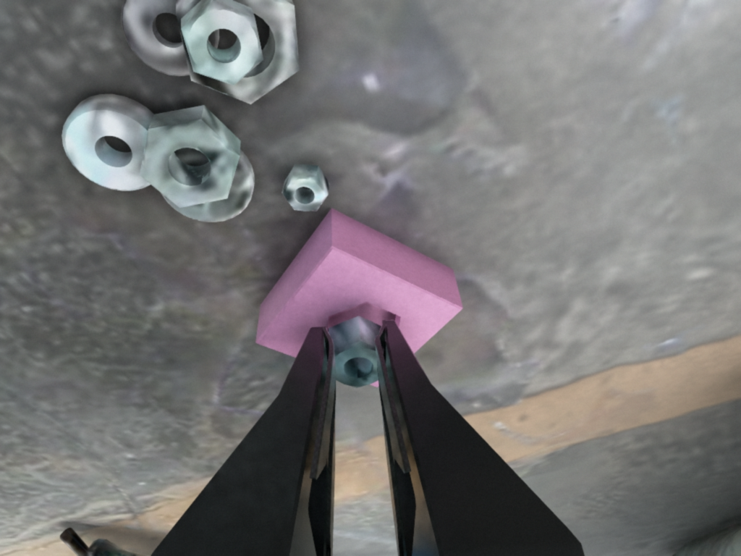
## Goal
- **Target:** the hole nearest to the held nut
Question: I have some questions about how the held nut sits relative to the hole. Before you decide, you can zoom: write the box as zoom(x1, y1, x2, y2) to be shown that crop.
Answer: zoom(270, 250, 450, 430)
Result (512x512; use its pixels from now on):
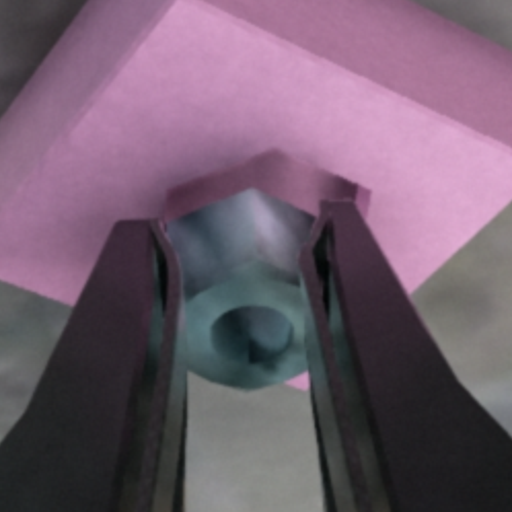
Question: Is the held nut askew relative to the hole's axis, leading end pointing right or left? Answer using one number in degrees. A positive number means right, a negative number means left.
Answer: 0
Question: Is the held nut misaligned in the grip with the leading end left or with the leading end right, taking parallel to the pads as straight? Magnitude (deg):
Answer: 1° left
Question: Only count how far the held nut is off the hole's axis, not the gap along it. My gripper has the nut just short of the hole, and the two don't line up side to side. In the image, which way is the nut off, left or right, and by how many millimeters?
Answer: Left, 1.9 mm
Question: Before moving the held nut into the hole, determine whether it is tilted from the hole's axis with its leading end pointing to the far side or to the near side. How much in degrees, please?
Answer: 4° to the far side
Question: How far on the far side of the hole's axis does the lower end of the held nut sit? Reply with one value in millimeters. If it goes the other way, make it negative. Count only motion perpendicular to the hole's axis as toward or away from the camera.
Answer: -0.1
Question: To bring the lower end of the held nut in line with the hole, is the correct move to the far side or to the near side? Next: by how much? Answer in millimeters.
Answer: 0.1 mm to the far side
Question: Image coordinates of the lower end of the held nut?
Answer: (247, 251)
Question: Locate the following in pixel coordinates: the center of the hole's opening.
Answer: (264, 231)
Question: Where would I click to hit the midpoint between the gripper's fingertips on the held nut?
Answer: (248, 273)
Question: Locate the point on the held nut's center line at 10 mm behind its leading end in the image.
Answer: (251, 326)
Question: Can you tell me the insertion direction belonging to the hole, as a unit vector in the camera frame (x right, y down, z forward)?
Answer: [-0.06, -0.68, 0.73]
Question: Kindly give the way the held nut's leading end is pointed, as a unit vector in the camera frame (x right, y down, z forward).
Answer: [-0.06, -0.62, 0.78]
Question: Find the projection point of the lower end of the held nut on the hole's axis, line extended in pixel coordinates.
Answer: (266, 251)
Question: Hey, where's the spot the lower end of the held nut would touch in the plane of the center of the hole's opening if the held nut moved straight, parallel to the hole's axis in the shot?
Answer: (246, 231)
